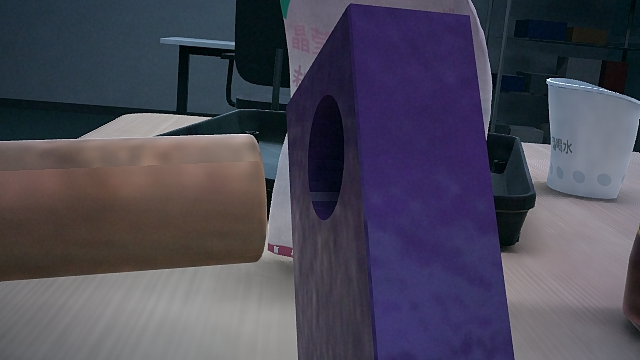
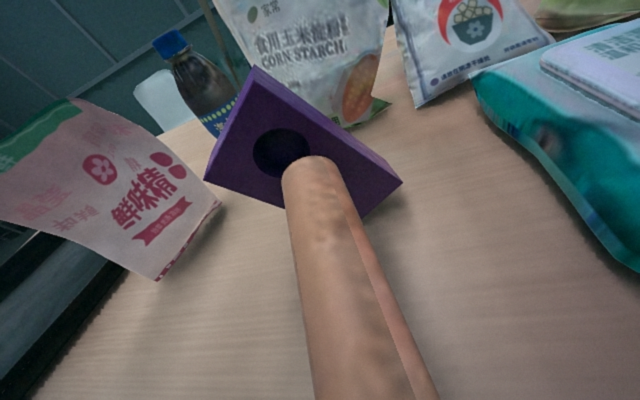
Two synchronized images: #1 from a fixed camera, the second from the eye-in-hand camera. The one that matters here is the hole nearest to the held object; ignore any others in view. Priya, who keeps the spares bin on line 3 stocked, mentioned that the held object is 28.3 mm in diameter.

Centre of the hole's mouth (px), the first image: [324, 157]
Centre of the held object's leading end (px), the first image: [256, 197]
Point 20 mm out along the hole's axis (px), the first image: [241, 154]
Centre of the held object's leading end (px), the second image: [310, 178]
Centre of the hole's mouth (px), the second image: [282, 155]
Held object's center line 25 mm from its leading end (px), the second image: [322, 219]
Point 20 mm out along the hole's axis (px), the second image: [286, 178]
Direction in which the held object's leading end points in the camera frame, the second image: [-0.23, -0.73, 0.64]
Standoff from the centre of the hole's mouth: 18 mm
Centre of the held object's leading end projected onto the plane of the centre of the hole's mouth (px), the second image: [304, 158]
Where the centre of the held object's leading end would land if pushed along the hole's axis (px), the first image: [332, 199]

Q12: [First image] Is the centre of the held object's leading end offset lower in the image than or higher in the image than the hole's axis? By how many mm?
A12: 10 mm lower

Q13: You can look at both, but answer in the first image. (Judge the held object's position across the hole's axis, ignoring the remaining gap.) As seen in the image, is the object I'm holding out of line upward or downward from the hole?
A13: downward

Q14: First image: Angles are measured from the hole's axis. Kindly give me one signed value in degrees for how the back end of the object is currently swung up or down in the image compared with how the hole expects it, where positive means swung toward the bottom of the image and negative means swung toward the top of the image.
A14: +4.2°

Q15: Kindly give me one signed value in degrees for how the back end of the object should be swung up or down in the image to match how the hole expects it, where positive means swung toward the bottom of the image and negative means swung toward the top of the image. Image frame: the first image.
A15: -4.2°

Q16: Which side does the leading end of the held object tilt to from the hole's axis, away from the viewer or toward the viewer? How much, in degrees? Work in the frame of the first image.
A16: 1.7° toward

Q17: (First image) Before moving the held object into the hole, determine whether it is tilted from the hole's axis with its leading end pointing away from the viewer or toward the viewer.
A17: Toward

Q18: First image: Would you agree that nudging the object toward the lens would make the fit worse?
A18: Yes

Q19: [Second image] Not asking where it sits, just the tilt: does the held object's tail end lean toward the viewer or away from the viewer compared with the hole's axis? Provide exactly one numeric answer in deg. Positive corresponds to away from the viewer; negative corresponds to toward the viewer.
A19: 4.5

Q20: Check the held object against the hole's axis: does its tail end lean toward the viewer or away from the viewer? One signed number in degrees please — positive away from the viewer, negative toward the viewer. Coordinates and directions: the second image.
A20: 4.5
